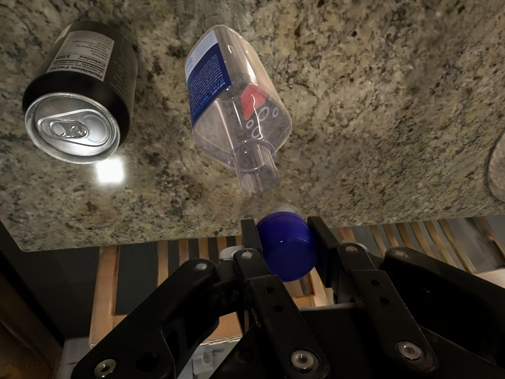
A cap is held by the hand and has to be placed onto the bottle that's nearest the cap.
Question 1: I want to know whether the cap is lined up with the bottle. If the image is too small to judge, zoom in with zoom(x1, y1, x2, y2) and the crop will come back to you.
zoom(220, 110, 370, 260)
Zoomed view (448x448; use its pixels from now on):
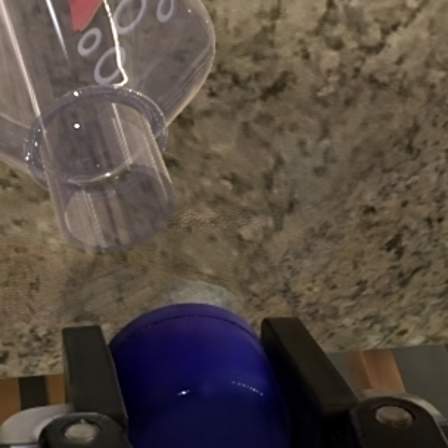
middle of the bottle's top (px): (116, 210)
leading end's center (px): (181, 371)
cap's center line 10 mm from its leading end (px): (191, 407)
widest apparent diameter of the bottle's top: 122 px
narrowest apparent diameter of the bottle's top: 85 px
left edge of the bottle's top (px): (58, 229)
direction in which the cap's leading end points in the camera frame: [-0.10, -0.50, 0.86]
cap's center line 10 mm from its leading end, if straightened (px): (195, 417)
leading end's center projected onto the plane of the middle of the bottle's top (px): (134, 228)
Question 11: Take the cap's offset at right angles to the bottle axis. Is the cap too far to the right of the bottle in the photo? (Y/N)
Y
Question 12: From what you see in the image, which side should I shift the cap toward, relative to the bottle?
The left
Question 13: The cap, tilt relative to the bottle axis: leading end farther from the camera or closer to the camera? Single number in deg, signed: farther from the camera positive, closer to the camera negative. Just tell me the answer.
16.4
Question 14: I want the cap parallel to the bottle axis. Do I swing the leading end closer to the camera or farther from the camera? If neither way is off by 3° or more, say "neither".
closer
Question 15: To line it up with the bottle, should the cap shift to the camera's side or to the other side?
the camera's side
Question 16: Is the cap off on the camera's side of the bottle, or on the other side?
the other side
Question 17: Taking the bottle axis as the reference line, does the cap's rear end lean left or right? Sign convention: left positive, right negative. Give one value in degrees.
1.7
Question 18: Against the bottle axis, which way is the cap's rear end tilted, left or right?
left
